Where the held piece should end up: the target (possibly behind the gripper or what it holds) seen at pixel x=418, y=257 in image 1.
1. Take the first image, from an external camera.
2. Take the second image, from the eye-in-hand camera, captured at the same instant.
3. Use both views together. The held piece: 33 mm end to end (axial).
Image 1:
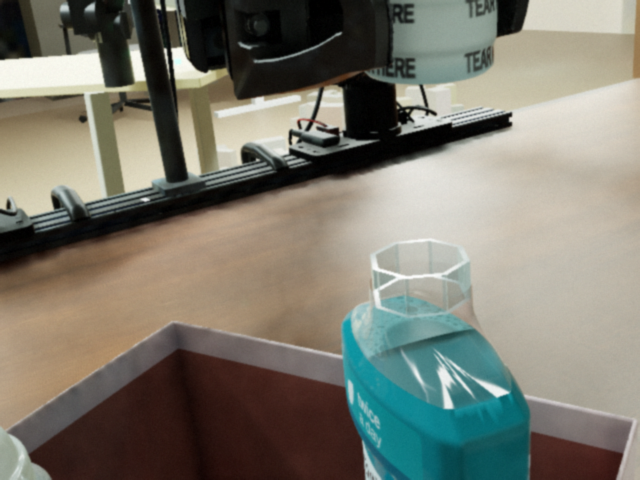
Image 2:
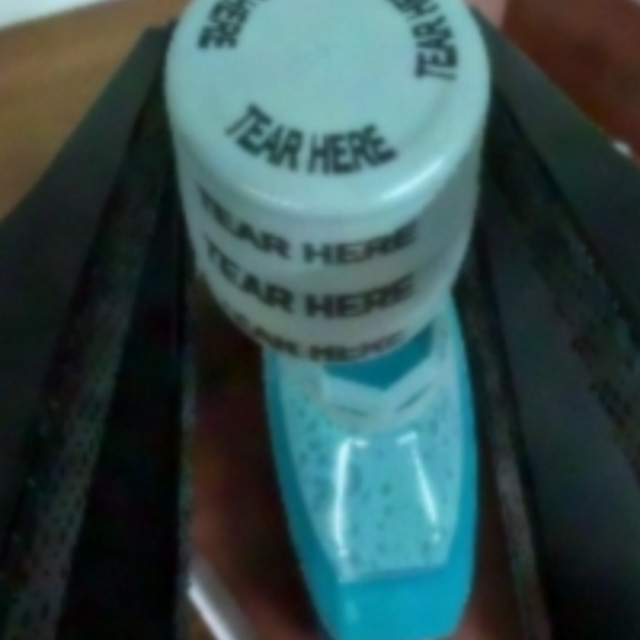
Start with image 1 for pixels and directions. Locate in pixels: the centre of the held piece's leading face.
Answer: (427, 68)
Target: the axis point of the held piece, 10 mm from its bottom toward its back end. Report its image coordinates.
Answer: (426, 26)
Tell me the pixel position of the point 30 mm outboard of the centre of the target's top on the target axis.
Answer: (412, 145)
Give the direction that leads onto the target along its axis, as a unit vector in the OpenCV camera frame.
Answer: [0.09, 0.93, 0.36]
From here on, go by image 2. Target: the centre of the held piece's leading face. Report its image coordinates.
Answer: (329, 214)
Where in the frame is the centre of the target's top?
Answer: (368, 304)
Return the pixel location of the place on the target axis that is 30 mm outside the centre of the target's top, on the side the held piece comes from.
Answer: (374, 234)
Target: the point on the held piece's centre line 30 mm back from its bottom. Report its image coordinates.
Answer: (326, 64)
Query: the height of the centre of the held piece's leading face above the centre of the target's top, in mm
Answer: 47.5 mm
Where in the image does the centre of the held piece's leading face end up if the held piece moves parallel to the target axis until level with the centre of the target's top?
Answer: (332, 331)
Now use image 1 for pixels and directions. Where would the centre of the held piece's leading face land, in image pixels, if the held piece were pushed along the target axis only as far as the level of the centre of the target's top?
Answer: (434, 248)
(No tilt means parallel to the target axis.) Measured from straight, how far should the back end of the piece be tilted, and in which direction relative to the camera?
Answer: 5°, away from the camera
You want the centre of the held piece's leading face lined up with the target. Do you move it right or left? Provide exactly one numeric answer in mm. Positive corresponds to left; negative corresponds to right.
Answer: 4.4
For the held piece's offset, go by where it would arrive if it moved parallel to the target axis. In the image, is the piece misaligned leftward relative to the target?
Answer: No
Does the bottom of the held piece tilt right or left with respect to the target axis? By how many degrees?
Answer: left, 2 deg
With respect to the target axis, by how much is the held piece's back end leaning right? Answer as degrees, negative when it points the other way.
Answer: 2
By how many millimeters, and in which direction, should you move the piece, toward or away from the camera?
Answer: 5.7 mm toward the camera
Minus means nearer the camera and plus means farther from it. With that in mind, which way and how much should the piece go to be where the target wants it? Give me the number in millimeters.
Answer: -5.7 mm
